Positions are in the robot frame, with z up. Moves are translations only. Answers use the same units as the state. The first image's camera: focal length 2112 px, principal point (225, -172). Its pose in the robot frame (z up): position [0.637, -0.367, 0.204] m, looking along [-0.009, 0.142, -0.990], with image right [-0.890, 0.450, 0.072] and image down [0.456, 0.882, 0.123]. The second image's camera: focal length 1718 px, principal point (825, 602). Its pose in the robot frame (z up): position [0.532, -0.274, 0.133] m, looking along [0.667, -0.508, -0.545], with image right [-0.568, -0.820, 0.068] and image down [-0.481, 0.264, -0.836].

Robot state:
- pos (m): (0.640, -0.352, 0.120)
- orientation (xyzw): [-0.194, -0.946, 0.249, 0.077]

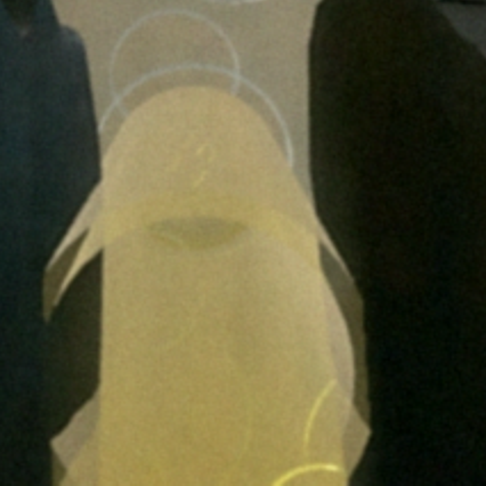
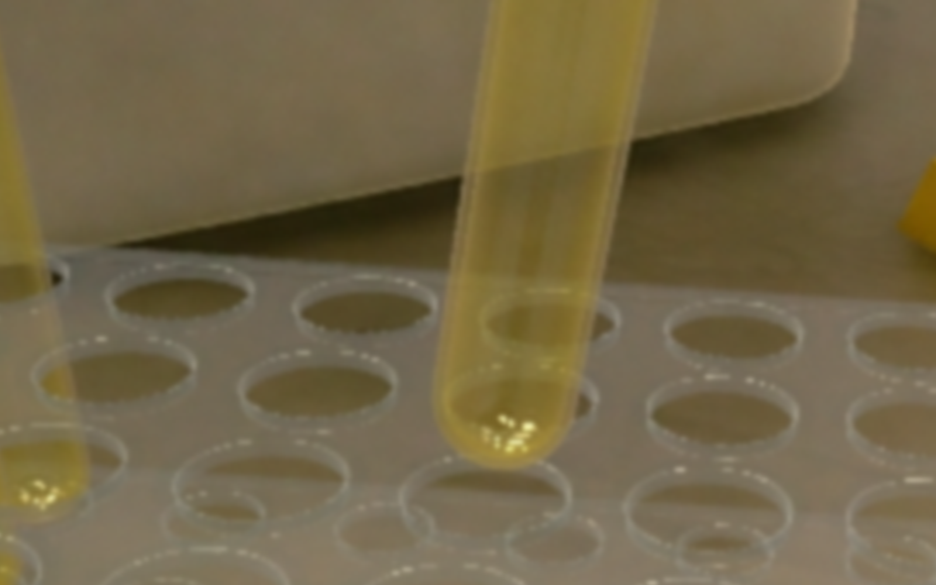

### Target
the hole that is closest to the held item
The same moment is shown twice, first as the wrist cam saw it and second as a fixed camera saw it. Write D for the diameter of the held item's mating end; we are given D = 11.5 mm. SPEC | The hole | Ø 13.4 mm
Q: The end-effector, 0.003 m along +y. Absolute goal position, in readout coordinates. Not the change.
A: (0.640, -0.349, 0.120)
